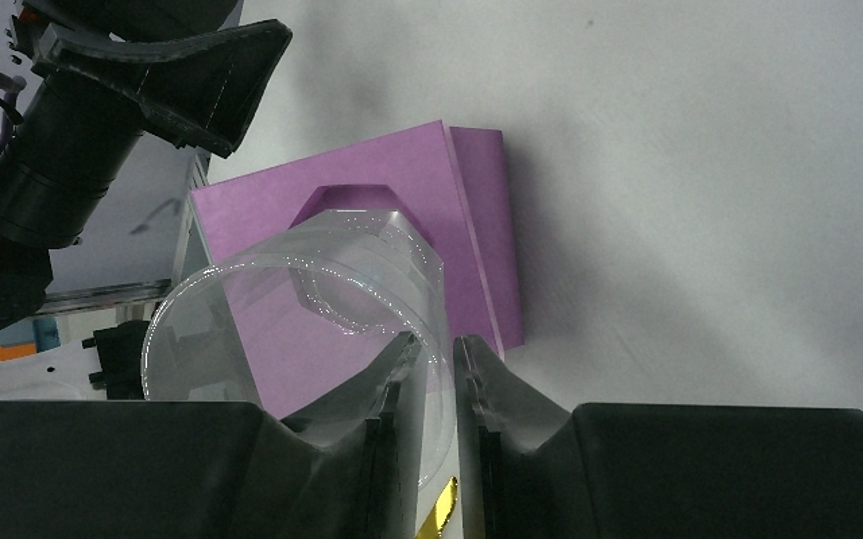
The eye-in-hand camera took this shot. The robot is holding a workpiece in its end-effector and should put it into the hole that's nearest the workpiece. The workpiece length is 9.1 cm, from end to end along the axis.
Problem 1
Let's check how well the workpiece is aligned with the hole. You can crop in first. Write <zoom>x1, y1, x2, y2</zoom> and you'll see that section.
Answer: <zoom>240, 110, 570, 440</zoom>
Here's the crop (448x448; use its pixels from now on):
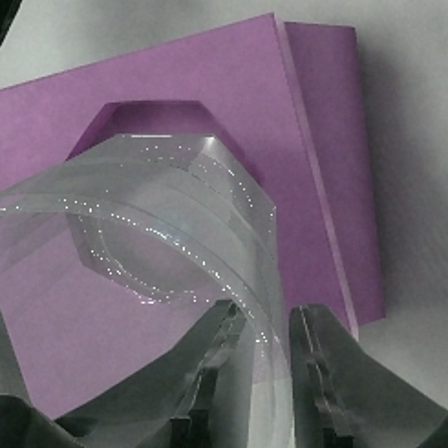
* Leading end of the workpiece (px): (173, 225)
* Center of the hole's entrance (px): (157, 200)
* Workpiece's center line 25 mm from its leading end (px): (155, 258)
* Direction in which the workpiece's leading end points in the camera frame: [0.10, -0.36, 0.93]
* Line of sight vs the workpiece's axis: 25.5 degrees
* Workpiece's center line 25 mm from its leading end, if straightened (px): (151, 244)
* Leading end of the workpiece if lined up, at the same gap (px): (151, 204)
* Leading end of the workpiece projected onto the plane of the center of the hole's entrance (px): (179, 220)
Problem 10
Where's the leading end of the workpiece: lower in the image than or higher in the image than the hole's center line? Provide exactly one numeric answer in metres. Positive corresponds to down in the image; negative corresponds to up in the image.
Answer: 0.0066
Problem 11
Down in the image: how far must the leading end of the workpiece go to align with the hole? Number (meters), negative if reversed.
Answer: -0.0066
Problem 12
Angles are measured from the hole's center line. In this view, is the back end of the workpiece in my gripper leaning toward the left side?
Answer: No
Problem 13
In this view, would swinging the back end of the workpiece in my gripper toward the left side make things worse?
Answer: No
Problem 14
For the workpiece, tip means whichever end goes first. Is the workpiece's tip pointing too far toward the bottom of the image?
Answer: No
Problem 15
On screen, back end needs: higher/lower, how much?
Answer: Higher, 9.8°
